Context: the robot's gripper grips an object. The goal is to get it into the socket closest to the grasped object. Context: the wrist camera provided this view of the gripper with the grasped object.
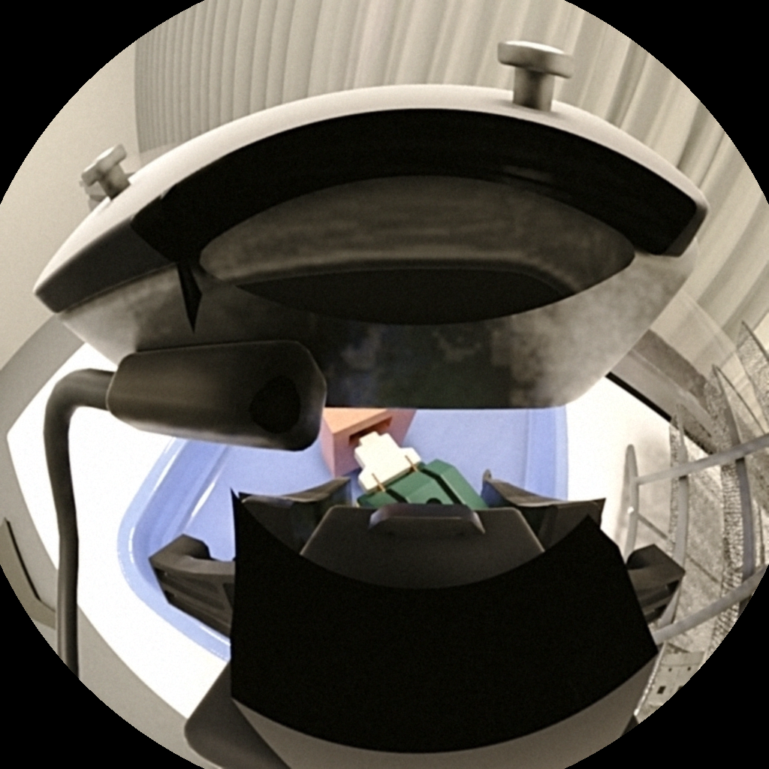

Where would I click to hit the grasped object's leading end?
[366, 438]
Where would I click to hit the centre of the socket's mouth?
[370, 431]
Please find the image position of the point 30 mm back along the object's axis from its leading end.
[399, 483]
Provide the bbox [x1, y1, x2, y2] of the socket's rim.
[348, 415, 392, 446]
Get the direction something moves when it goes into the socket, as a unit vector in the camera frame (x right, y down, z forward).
[-0.51, -0.73, 0.46]
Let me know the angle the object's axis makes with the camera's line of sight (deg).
65°
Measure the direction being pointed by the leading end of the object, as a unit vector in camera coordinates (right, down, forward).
[-0.55, -0.66, 0.51]
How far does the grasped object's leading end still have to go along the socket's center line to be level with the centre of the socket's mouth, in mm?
2 mm
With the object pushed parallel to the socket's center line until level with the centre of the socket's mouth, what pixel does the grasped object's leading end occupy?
[364, 435]
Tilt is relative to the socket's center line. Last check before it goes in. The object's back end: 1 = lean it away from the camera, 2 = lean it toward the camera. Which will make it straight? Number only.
1
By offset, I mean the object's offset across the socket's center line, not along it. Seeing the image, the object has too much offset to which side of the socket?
The left
